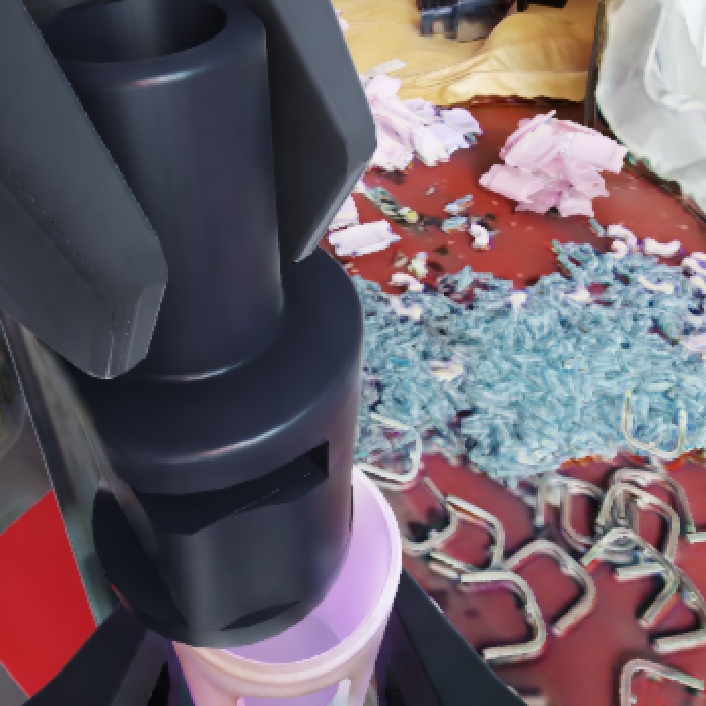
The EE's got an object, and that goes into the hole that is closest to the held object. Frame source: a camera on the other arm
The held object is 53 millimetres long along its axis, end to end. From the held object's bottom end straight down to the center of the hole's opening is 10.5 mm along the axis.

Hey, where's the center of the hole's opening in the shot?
[275, 539]
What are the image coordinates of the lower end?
[227, 519]
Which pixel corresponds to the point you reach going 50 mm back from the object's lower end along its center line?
[143, 74]
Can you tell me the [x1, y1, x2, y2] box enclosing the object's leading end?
[103, 420, 352, 652]
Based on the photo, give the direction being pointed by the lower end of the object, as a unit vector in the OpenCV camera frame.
[0.06, 0.75, 0.66]
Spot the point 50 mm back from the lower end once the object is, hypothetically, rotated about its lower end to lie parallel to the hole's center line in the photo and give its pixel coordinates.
[170, 87]
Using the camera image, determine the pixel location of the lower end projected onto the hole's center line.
[274, 496]
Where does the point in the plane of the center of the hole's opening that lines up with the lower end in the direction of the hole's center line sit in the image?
[233, 561]
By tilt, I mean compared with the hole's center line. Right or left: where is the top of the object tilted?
left
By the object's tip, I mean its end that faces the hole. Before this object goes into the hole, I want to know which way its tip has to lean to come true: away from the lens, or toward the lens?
Away from the lens
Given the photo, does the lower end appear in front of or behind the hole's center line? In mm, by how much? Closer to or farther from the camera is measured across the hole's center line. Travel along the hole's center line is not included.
In front, 2.3 mm
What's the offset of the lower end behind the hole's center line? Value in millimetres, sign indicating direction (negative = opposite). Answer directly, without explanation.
-2.3
